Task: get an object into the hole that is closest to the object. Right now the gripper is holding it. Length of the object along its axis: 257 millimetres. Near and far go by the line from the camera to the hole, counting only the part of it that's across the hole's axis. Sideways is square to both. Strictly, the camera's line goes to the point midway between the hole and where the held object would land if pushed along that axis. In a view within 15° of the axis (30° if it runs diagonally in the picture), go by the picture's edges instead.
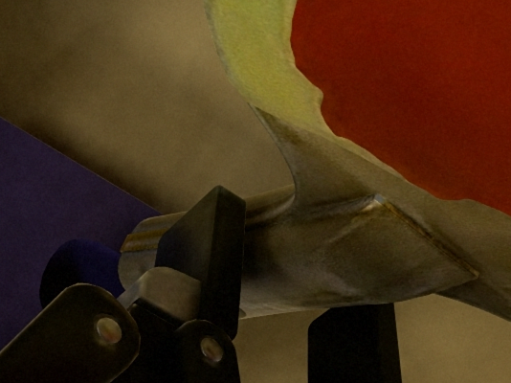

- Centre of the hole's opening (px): (107, 298)
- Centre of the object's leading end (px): (172, 273)
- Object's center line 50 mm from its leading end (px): (277, 257)
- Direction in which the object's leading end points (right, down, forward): [-0.60, 0.13, 0.79]
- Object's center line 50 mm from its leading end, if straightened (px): (277, 202)
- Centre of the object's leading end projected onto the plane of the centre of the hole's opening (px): (153, 286)
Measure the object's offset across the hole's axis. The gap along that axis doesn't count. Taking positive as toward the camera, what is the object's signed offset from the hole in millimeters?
-14.4 mm
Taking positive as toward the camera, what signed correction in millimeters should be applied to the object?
+14.4 mm
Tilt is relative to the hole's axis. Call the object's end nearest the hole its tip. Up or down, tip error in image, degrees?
Up 12°
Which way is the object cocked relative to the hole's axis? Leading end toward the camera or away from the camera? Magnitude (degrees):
Away, 10°
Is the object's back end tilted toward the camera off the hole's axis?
Yes
